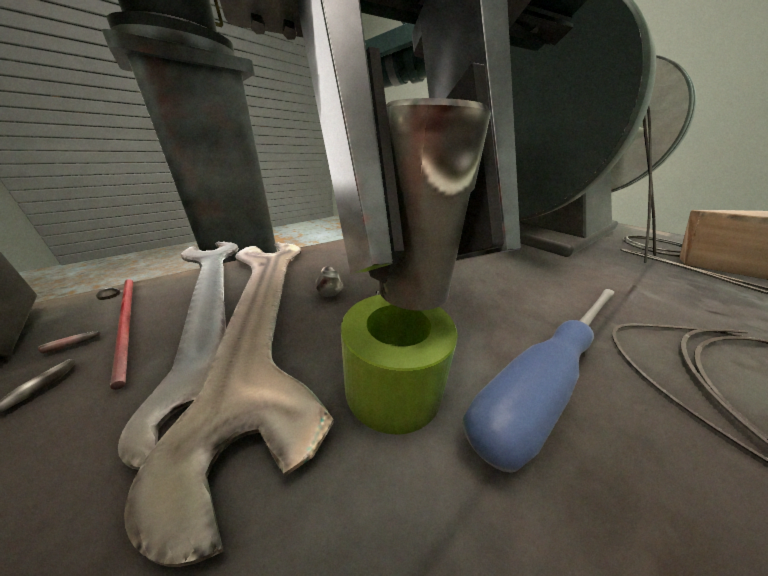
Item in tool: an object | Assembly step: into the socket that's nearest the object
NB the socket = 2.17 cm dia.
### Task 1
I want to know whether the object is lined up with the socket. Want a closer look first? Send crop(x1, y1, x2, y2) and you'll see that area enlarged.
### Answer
crop(160, 0, 610, 450)
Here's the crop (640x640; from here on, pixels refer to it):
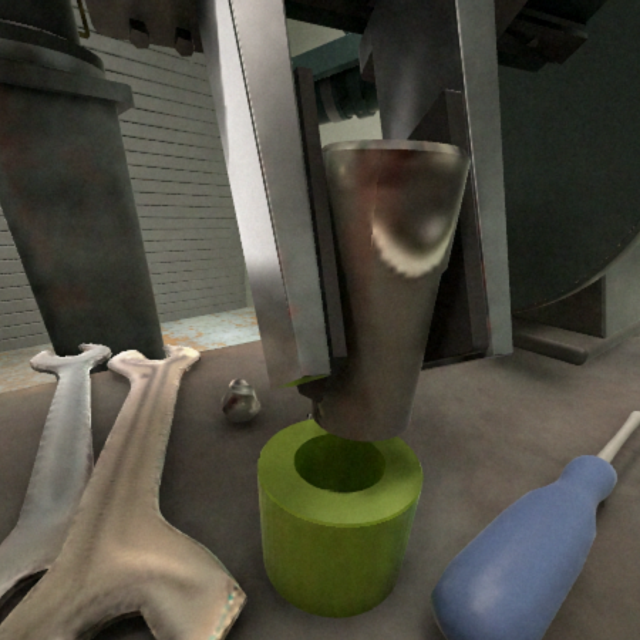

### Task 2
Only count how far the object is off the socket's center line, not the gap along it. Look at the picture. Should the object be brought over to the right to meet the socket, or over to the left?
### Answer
left

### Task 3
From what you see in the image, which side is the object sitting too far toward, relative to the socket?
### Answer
The right

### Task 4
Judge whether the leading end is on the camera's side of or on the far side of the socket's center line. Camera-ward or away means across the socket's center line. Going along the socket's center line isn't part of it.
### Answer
camera's side

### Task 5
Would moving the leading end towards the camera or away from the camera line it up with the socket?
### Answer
away

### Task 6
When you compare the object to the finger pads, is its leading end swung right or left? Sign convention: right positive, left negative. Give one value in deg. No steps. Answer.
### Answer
1
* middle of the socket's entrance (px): (339, 459)
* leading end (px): (360, 412)
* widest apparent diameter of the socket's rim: 92 px
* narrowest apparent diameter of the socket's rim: 58 px
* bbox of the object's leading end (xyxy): [311, 389, 409, 441]
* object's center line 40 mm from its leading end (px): (387, 183)
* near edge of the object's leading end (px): (358, 441)
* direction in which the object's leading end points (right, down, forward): [-0.04, 0.85, 0.52]
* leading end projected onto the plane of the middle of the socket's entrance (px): (354, 466)
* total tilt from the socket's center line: 1°
